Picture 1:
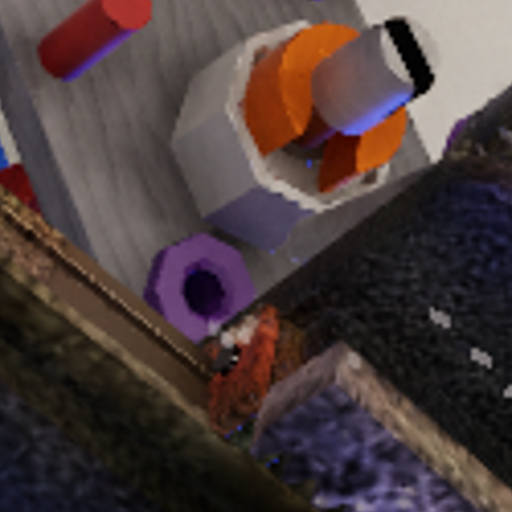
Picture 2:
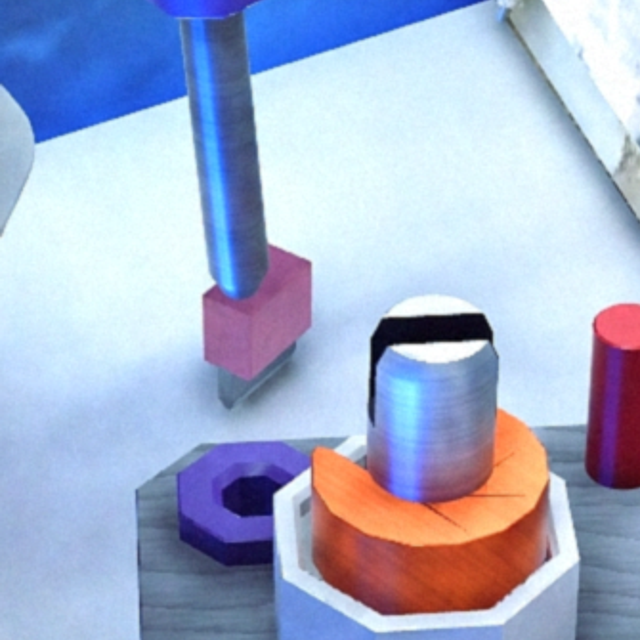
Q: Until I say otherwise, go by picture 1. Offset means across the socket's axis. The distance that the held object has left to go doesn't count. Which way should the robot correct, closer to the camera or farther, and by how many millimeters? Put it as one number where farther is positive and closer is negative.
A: +2 mm
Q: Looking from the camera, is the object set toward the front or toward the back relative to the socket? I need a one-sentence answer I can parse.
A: It is set toward the front.
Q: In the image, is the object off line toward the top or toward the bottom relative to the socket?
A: Toward the bottom
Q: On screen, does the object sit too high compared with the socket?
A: No
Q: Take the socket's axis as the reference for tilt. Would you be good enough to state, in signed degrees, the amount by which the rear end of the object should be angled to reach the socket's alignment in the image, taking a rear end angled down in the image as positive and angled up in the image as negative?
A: -3.9°
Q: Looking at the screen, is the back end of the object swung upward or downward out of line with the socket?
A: downward
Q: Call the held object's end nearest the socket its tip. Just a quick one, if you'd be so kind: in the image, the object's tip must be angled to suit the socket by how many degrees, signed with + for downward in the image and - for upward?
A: +3.9°
